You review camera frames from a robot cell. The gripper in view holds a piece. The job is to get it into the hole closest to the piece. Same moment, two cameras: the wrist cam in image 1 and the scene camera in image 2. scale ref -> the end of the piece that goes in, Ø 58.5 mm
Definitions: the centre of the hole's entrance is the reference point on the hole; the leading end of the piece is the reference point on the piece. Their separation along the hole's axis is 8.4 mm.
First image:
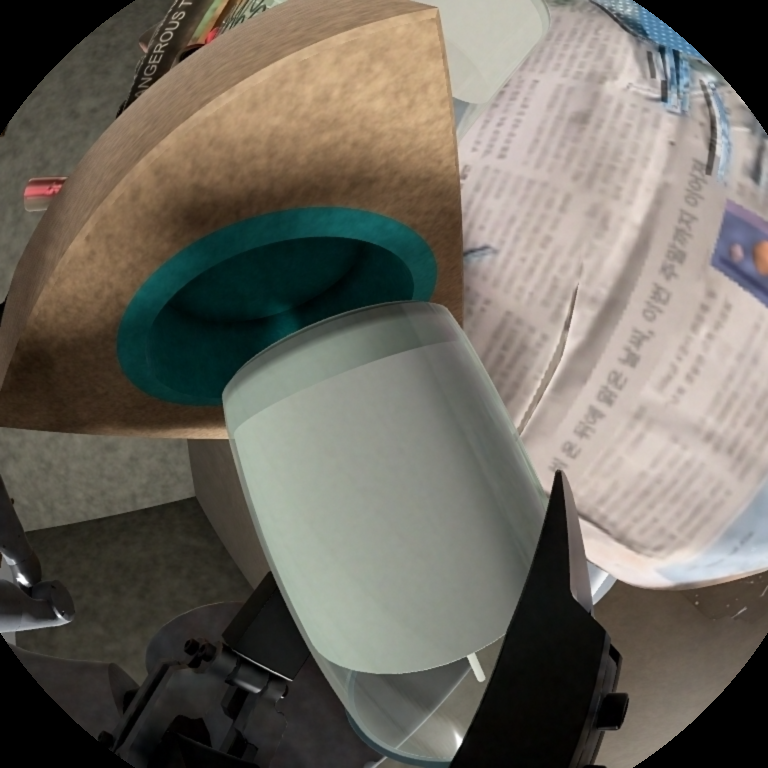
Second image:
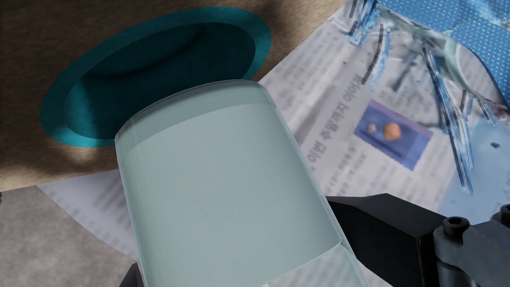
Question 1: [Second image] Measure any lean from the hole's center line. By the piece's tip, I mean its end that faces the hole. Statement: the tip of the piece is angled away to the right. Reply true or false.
true
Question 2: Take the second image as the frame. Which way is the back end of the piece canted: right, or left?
It's canted left.
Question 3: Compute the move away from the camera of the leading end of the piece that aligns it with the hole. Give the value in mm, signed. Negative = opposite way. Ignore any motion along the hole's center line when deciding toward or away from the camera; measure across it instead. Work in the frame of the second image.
-8.8
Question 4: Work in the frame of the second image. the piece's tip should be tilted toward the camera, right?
no
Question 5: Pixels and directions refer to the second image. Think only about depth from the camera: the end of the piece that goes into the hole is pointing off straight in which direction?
Toward the camera
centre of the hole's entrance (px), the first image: (286, 340)
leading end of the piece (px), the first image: (337, 358)
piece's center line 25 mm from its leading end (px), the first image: (379, 464)
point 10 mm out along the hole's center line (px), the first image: (298, 379)
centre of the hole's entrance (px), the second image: (166, 89)
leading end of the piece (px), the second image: (192, 115)
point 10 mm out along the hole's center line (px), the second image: (179, 115)
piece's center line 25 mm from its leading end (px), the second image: (218, 184)
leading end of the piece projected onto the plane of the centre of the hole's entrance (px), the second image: (182, 94)
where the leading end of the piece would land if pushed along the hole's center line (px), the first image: (325, 327)
